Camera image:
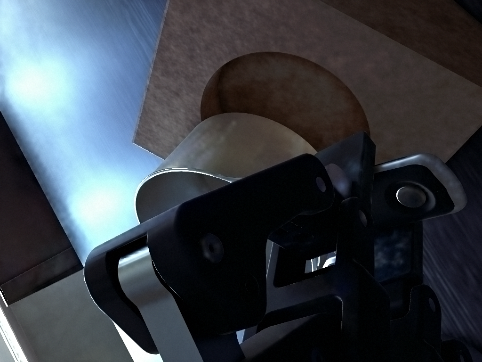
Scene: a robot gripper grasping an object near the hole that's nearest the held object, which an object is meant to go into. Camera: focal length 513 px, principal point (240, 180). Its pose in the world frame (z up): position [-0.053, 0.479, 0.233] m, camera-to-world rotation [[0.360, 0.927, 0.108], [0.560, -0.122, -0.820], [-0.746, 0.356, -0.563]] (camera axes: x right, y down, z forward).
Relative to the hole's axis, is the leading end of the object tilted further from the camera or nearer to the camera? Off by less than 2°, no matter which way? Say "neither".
nearer
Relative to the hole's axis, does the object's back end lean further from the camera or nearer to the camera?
further
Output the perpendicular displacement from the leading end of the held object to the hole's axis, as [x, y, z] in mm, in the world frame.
[-13.0, 20.3, -0.8]
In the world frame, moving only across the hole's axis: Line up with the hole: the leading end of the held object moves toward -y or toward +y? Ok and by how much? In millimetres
+y, 20 mm
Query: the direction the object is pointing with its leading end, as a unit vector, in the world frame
[-0.41, -0.20, -0.89]
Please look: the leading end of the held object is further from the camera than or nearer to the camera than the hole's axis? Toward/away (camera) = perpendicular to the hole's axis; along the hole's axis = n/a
further
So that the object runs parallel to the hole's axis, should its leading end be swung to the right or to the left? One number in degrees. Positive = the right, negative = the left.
-1.3
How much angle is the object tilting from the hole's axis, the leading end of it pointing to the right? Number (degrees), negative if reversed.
+1.3
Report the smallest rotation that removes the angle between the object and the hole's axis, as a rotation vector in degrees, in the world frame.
[-4, -1, 2]
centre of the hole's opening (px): (281, 132)
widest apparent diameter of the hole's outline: 178 px
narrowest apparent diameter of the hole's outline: 138 px
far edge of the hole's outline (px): (252, 186)
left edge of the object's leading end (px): (190, 137)
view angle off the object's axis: 50.0°
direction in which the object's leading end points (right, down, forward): [0.40, -0.67, 0.62]
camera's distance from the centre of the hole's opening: 24.4 cm
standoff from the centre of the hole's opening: 8 mm
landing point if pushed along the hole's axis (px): (263, 165)
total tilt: 4.9°
